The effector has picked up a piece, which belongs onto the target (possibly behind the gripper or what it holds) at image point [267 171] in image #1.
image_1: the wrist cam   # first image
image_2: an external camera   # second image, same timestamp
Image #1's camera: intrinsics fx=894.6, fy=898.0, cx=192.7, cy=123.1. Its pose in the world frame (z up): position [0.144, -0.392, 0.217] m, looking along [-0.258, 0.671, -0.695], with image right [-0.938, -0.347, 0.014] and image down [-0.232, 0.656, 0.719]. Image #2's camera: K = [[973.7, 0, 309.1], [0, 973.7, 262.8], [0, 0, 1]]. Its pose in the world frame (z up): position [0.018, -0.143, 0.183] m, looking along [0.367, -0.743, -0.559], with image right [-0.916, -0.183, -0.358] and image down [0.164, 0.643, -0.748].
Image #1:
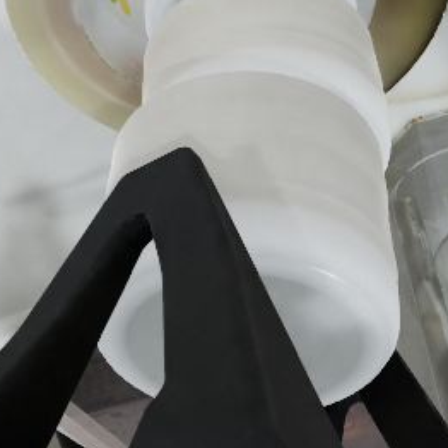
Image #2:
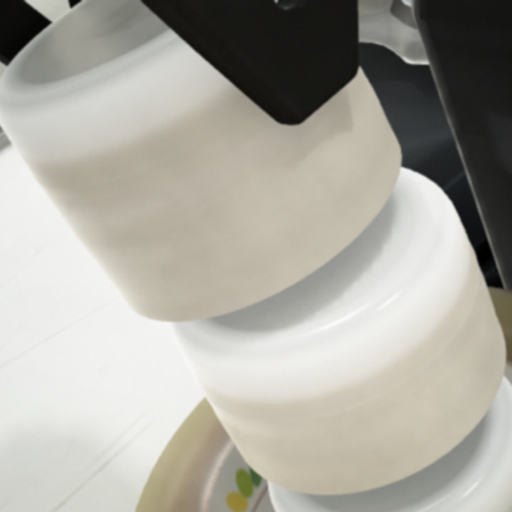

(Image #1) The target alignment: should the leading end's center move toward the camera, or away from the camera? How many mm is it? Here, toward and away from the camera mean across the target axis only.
away, 6.8 mm
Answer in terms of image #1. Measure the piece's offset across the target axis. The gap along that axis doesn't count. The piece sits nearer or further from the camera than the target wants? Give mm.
Nearer, 6.8 mm.
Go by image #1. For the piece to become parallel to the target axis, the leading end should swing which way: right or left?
left
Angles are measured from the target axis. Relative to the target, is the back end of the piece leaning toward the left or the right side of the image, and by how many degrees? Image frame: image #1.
Toward the left side, 4 degrees
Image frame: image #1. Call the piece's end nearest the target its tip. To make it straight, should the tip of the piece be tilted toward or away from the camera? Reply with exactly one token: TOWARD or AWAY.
TOWARD
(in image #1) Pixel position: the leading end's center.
[246, 174]
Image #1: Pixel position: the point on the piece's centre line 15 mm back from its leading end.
[245, 232]
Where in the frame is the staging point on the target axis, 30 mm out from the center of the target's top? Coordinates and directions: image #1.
[279, 293]
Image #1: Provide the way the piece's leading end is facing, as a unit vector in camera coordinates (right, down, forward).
[0.06, -0.69, 0.72]
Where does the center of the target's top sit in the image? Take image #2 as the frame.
[301, 247]
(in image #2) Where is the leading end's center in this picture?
[255, 211]
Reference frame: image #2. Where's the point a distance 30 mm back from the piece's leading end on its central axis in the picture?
[166, 61]
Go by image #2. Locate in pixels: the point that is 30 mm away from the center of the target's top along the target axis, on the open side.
[229, 96]
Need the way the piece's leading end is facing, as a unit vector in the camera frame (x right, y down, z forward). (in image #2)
[0.43, 0.74, 0.52]
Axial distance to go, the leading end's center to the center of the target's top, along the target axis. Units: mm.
6.2 mm
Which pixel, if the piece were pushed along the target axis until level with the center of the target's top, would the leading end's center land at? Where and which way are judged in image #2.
[269, 238]
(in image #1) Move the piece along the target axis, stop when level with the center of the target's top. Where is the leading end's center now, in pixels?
[244, 151]
